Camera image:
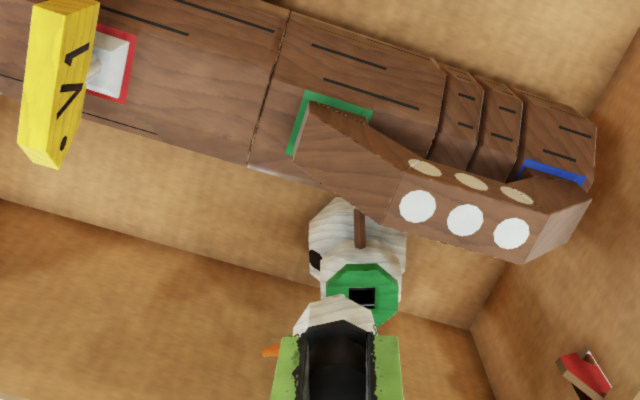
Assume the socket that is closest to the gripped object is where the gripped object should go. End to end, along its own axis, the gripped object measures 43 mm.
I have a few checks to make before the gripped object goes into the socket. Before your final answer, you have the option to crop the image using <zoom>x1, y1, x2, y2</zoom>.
<zoom>270, 210, 420, 360</zoom>
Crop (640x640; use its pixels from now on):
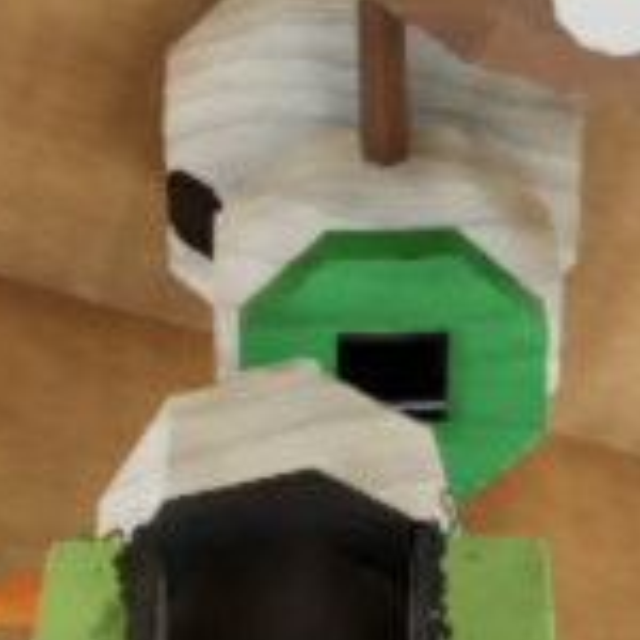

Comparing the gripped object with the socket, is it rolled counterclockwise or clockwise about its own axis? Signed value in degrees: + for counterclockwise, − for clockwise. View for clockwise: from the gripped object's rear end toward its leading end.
13.4

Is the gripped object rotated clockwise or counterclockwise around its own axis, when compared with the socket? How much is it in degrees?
counterclockwise, 13.4°

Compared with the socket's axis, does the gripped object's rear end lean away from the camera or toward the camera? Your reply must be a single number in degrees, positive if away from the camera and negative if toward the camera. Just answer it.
-3.8

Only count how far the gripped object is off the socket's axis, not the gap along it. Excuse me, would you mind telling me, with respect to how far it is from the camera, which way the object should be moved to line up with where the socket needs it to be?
Farther from the camera

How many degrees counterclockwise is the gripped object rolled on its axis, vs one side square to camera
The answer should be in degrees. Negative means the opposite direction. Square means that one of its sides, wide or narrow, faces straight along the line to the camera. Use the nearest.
13.3

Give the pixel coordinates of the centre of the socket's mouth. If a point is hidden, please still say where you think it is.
(393, 387)

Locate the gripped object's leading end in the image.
(279, 393)

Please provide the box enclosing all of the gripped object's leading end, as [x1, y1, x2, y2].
[226, 347, 331, 438]

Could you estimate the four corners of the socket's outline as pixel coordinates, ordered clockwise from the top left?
(329, 335), (458, 332), (456, 437), (330, 440)

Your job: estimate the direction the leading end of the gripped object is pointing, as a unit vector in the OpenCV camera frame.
[0.01, -0.38, 0.93]

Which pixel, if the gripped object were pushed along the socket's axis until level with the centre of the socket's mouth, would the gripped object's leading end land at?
(277, 330)
